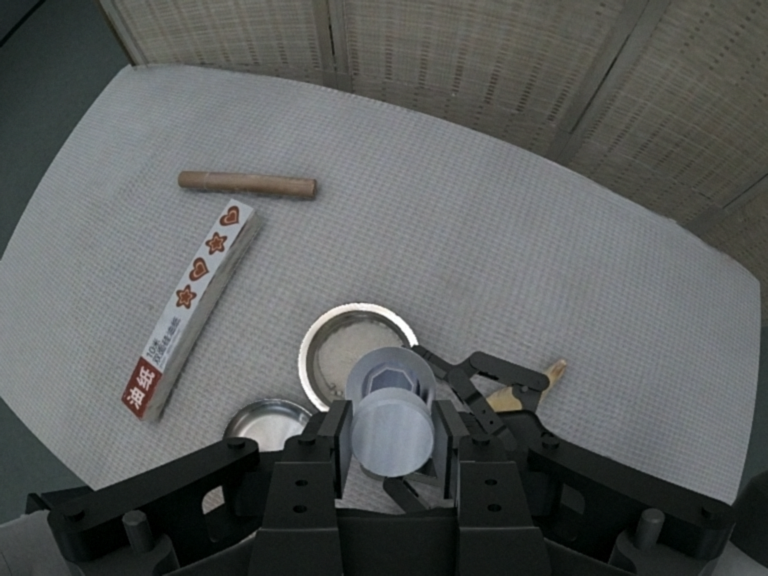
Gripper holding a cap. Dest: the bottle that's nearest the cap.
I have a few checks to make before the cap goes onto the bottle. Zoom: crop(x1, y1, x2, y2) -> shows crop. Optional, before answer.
crop(340, 300, 540, 500)
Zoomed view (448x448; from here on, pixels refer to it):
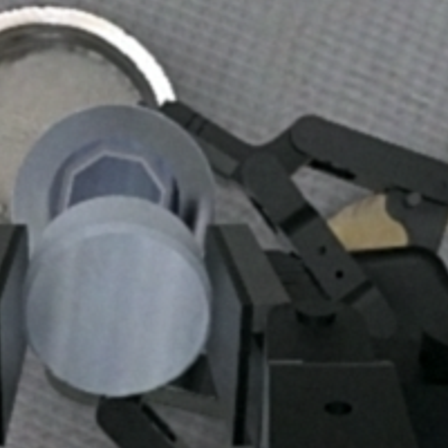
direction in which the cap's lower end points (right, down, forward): [0.02, -0.02, 1.00]
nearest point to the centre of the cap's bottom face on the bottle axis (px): (116, 194)
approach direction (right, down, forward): [0.01, 0.29, 0.96]
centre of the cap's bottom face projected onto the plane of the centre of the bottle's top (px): (114, 268)

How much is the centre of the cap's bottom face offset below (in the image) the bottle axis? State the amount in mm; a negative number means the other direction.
15.3

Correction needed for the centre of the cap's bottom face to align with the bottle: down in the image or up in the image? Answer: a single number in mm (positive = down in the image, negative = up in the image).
-15.3
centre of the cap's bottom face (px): (116, 278)

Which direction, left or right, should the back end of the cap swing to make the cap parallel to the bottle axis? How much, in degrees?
0 degrees
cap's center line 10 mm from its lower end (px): (116, 300)

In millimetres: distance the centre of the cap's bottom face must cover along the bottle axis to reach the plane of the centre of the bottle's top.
Hard to tell when looking along the axis: roughly 33 to 53 mm. A side view would help.

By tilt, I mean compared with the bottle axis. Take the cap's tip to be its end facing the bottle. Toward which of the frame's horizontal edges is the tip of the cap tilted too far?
Toward the top edge

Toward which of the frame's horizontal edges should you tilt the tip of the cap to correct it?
Toward the bottom edge
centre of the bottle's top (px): (114, 200)
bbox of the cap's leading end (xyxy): [28, 195, 204, 356]
